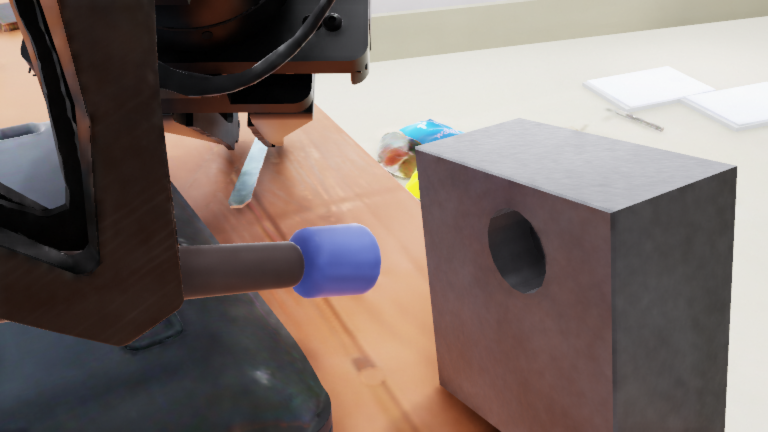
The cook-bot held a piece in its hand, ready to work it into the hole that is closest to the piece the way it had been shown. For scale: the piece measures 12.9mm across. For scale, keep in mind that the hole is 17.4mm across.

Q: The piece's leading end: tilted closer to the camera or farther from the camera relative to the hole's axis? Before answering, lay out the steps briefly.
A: If it were straight, the piece would be seen about 66° from end-on
It's seen about 56° from end-on
Its rear end leans 66 - 56 = 10° closer to the camera, so its leading end points farther from the camera
Final answer: Farther

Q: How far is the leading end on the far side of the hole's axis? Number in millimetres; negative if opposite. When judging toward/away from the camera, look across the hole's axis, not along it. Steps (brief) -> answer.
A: Leading end at (367, 258), hole at (515, 251)
Gap along the axis ≈ 28.9 mm
Pushed straight in, it lands at (492, 215)
Its miss has a component of 9.5 px farther from the camera
Scale that way ≈ 2.85 px/mm
Offset = 9.5 / 2.85 = 3.3 mm
Final answer: 3.3

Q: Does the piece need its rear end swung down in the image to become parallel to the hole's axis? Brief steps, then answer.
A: Leading end at (367, 258)
30 mm back along its center line: (213, 270)
If it were straight, that would be at (211, 311)
The difference has a component of 36.8 px up in the image
At about 6.08 px/mm, that's 36.8 / 6.08 = 6.1 mm
Its rear end leans asin(6.1 / 30) = 12° that way, so its leading end points down in the image
Final answer: Yes

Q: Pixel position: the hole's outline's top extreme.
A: (499, 208)

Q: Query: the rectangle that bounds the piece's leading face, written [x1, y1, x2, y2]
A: [349, 225, 386, 291]

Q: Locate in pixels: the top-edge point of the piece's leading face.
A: (361, 225)

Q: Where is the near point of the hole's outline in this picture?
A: (541, 242)

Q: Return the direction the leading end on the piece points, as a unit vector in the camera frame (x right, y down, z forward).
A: [0.82, -0.03, 0.57]
